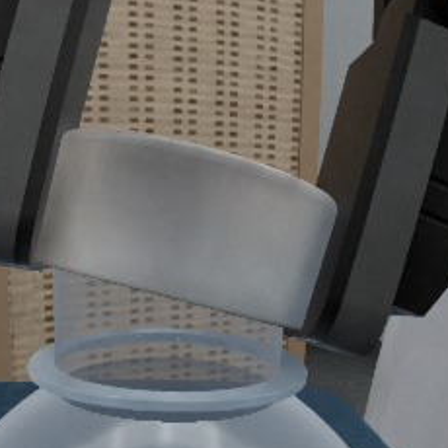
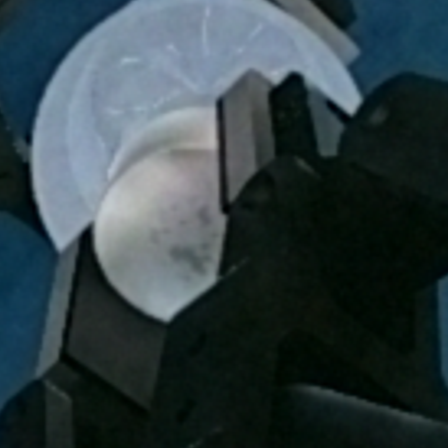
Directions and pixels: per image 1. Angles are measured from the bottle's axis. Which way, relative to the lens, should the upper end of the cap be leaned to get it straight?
Toward the lens
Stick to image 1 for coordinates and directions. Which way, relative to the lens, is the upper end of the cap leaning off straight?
Away from the lens
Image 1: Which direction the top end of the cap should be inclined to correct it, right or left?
It should be inclined to the left.
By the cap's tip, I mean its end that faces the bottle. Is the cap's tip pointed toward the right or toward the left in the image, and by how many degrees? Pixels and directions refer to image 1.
Toward the left, 14°
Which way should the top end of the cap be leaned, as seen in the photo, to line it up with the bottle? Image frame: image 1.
Left
